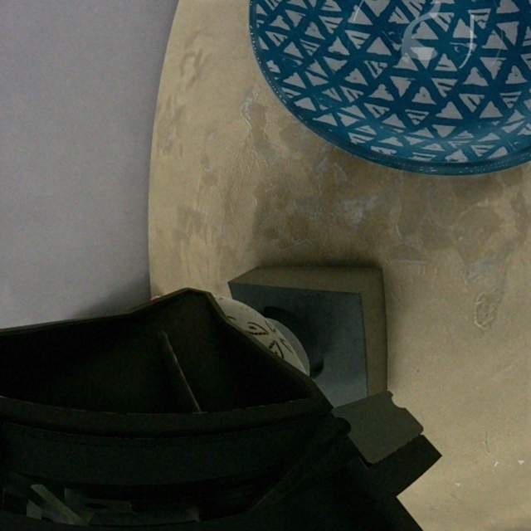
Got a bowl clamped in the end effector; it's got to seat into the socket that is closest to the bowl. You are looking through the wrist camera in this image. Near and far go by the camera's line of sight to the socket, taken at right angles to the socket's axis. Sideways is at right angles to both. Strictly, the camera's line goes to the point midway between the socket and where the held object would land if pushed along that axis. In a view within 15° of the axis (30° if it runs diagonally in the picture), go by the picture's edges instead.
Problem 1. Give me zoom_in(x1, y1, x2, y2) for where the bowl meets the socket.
zoom_in(220, 280, 400, 460)
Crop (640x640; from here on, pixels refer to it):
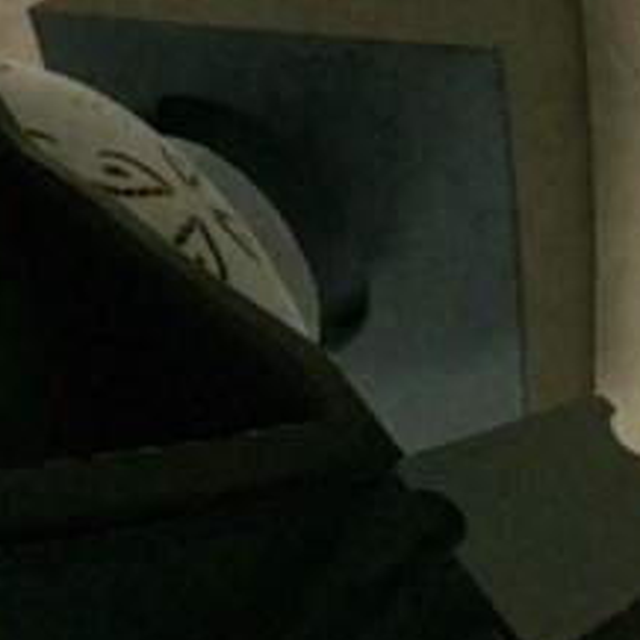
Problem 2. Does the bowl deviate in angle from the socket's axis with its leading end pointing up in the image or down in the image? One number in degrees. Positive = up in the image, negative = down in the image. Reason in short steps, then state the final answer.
Leading end at [215, 258]
10 mm back along its center line: [173, 287]
If it were straight, that would be at [177, 291]
The difference has a component of 5.7 px up in the image
At about 5.86 px/mm, that's 5.7 / 5.86 = 1.0 mm
Its tail end leans asin(1.0 / 10) = 6° that way, so its leading end points down in the image
Answer: -6
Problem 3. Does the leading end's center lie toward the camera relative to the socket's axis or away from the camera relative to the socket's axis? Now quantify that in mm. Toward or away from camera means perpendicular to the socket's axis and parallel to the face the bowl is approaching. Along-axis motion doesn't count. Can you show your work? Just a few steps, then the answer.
Leading end at [215, 258], socket at [231, 236]
Gap along the axis ≈ 10.3 mm
Pushed straight in, it lands at [251, 227]
Its miss has a component of 21.2 px toward the camera
Scale that way ≈ 3.12 px/mm
Offset = 21.2 / 3.12 = 6.8 mm
Answer: Toward, 6.8 mm
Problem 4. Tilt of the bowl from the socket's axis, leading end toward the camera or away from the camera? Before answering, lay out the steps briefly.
If it were straight, the bowl would be seen about 57° from end-on
It's seen about 59° from end-on
Its tail end leans 59 - 57 = 2° away from the camera, so its leading end points toward the camera
Answer: Toward
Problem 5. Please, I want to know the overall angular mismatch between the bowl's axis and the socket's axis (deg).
6 degrees
